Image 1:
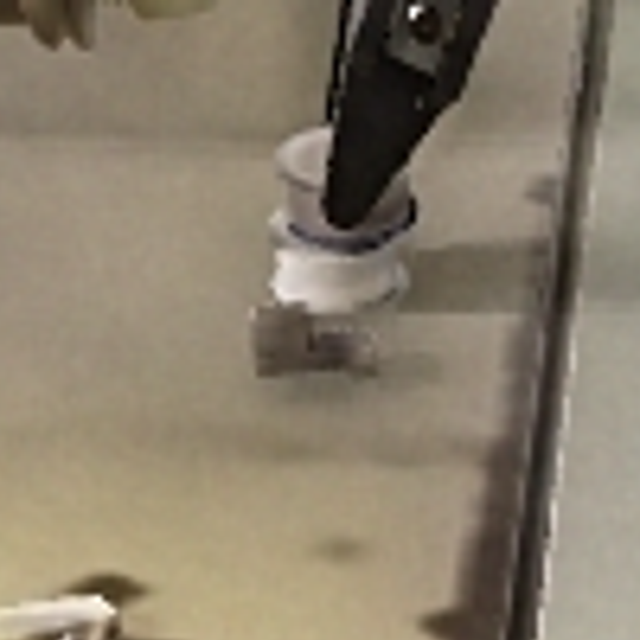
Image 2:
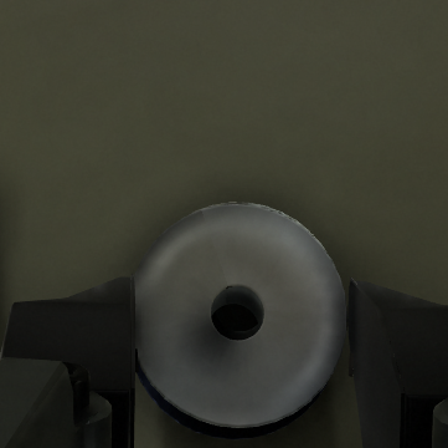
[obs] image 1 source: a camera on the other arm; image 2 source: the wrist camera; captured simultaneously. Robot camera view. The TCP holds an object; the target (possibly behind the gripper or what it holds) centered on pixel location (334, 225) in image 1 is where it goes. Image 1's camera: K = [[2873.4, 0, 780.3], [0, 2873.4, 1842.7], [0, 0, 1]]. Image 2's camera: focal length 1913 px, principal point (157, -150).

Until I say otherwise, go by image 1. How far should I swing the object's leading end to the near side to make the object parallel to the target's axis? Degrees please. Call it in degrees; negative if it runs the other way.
1.3
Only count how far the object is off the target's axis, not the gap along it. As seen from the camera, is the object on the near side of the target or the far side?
near
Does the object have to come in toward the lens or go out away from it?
out
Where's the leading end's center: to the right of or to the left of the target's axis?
right
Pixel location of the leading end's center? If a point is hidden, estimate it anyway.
(351, 215)
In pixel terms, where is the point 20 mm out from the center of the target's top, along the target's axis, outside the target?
(323, 110)
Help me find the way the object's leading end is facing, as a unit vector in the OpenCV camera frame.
[0.01, 0.58, 0.82]
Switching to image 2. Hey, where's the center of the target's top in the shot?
(240, 305)
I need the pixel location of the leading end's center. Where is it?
(233, 330)
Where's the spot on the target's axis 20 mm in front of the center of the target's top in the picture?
(253, 275)
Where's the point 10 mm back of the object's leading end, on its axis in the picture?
(237, 313)
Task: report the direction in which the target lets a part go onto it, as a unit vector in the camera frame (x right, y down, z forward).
[-0.03, 0.39, 0.92]
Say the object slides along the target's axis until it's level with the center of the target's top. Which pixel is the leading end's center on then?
(232, 332)
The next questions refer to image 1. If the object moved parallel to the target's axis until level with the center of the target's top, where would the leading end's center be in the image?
(352, 227)
